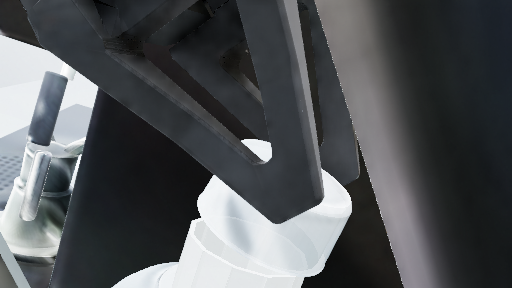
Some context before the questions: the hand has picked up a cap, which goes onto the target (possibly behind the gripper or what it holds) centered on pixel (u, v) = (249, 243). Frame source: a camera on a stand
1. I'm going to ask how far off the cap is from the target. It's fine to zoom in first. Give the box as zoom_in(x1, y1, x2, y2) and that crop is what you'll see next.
zoom_in(90, 28, 350, 288)
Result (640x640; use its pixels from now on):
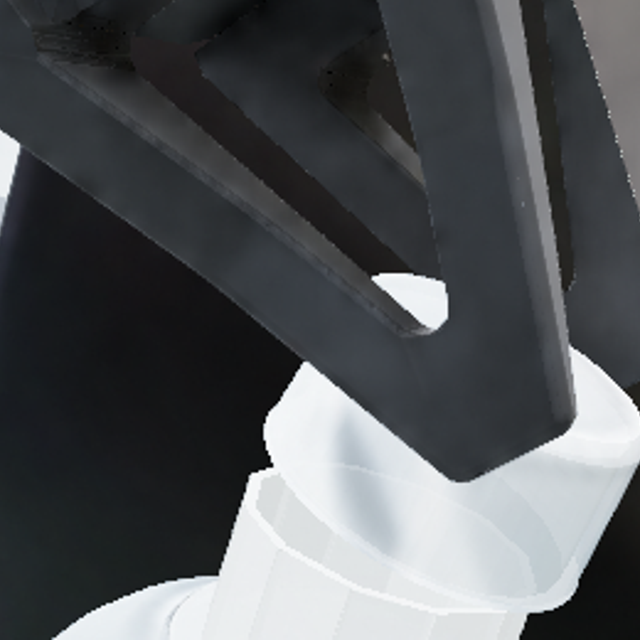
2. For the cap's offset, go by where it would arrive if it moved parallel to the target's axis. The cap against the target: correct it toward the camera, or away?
toward the camera
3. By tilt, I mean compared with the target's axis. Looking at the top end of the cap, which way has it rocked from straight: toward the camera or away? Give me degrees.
Toward the camera, 3°
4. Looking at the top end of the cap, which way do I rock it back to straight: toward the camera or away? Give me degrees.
Away from the camera, 3°
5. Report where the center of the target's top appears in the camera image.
[391, 530]
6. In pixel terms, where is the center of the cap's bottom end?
[425, 494]
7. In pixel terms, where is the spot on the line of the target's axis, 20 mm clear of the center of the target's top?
[445, 376]
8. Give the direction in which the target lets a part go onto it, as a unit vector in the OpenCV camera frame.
[-0.31, 0.93, 0.21]
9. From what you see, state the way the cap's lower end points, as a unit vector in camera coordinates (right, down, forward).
[-0.45, 0.85, 0.27]
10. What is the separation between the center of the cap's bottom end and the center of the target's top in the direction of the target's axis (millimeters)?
3.7 mm
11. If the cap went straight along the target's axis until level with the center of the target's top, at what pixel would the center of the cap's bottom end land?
[415, 522]
